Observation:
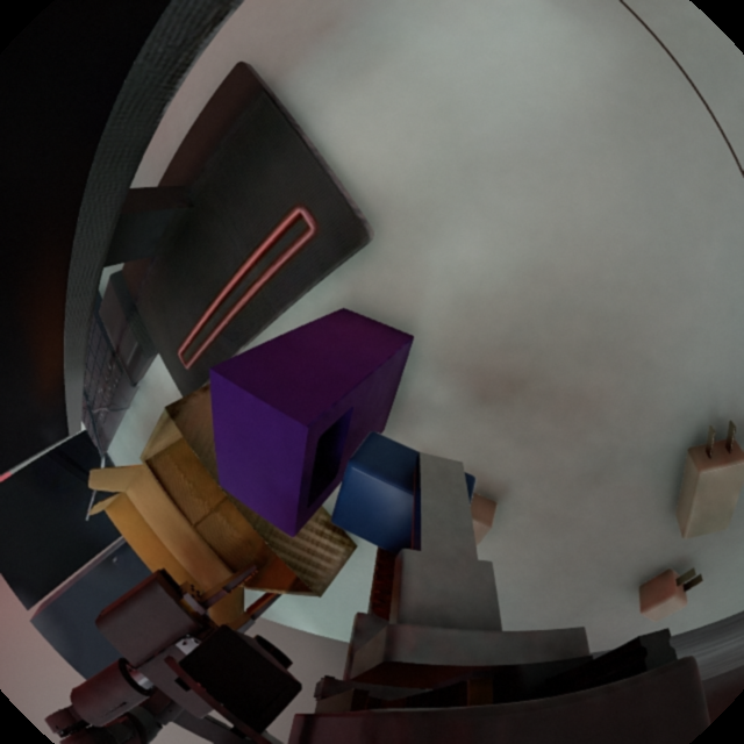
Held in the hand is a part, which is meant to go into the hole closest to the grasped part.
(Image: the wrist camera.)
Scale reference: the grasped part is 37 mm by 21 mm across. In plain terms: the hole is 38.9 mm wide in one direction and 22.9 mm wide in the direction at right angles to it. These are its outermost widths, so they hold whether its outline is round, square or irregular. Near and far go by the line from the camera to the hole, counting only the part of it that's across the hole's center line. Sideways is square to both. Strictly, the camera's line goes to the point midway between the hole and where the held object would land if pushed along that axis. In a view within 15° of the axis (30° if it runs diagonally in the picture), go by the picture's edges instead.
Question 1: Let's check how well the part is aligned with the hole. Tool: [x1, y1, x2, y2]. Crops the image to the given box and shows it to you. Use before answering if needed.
[230, 380, 420, 570]
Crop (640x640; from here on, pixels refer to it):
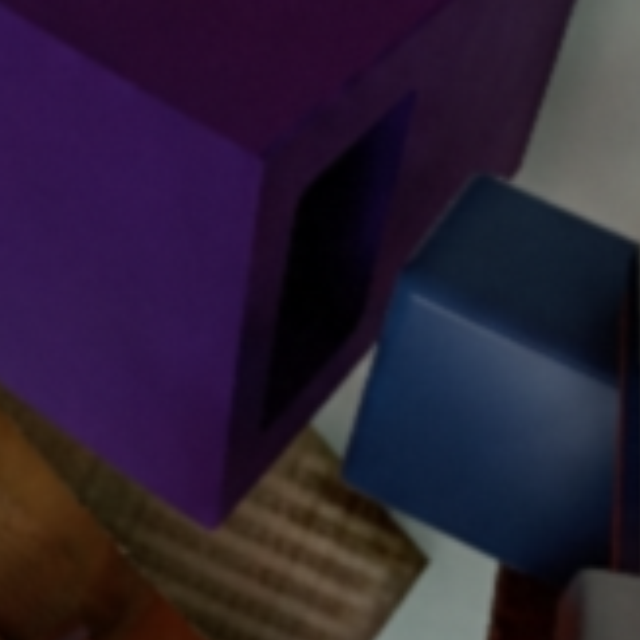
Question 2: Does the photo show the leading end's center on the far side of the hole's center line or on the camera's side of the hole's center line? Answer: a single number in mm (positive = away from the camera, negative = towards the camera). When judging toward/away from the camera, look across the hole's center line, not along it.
+7.9
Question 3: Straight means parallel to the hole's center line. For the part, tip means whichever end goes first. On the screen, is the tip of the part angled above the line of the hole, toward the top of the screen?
No
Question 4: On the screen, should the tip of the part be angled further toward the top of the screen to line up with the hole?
Yes
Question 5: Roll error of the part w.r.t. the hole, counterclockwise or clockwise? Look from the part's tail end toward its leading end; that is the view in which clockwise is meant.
Clockwise
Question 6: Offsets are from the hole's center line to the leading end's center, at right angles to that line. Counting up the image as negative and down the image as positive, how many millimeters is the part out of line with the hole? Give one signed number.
+2.1 mm
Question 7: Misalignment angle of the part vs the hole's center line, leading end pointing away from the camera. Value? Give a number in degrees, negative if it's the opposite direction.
-3
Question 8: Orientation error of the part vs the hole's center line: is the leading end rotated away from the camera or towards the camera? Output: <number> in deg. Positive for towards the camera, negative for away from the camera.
+3
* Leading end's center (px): [394, 325]
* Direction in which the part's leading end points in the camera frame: [-0.89, -0.39, 0.23]
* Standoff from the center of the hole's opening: 7.0 mm
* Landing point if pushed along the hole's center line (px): [341, 296]
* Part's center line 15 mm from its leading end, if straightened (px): [511, 388]
